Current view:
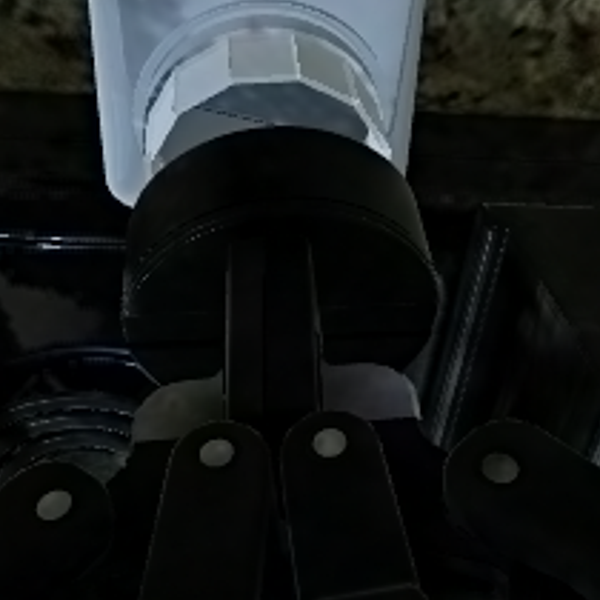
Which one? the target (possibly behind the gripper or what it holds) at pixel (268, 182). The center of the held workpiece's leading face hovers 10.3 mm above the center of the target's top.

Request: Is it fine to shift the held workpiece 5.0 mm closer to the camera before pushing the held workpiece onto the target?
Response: No. Tilt the held workpiece's rear end 8° closer to the camera, pivoting on its leading end. Then make that move, and slide it straight on.
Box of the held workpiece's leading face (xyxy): [127, 123, 416, 327]
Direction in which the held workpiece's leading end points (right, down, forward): [-0.07, -0.63, 0.77]
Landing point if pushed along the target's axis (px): [269, 202]
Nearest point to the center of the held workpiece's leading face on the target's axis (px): [271, 214]
